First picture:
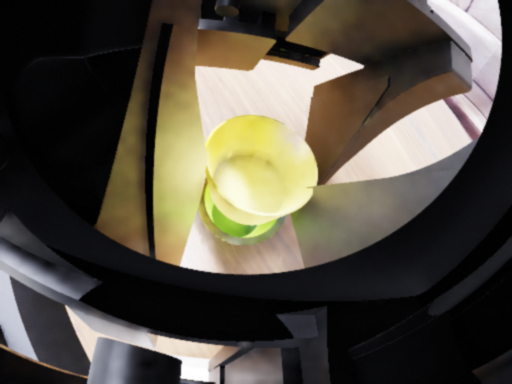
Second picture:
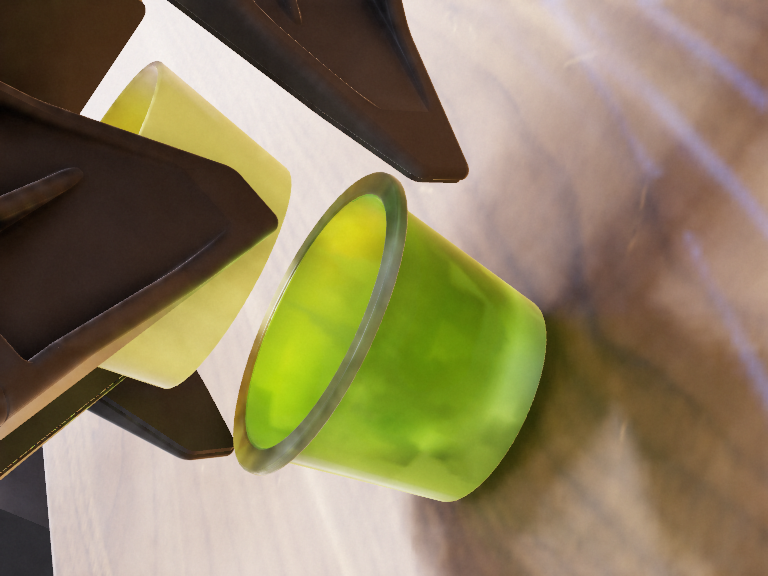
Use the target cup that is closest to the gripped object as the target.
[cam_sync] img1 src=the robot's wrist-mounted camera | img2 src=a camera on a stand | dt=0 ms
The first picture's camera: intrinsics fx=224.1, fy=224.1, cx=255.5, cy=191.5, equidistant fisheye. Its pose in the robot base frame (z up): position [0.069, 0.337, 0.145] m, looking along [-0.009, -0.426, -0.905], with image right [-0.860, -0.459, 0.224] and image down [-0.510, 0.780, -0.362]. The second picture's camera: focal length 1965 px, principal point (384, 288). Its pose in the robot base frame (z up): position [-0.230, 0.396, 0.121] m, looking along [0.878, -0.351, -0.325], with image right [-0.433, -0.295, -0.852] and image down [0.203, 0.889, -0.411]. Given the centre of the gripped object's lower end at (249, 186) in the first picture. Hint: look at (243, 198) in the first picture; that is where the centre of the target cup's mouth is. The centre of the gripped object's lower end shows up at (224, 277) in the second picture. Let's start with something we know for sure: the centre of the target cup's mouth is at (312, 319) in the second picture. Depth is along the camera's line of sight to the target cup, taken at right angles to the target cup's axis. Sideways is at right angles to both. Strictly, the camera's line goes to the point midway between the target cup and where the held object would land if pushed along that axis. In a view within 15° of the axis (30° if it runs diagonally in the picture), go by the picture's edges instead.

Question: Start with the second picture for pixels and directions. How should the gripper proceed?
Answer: Swing the gripped object's tail end 4 degrees toward the bottom of the picture, pivoting on its leading end. Then slide it straight in.
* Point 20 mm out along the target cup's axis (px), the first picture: (250, 185)
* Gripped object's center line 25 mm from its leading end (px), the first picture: (262, 162)
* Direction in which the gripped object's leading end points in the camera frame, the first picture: [-0.26, 0.42, 0.87]
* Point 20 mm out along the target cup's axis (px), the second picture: (209, 271)
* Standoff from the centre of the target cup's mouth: 17.0 mm
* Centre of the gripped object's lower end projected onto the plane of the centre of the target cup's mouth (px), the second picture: (311, 318)
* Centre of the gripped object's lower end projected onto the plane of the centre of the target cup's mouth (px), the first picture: (243, 197)
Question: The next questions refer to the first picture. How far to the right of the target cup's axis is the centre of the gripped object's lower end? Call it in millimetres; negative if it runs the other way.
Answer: -0.4
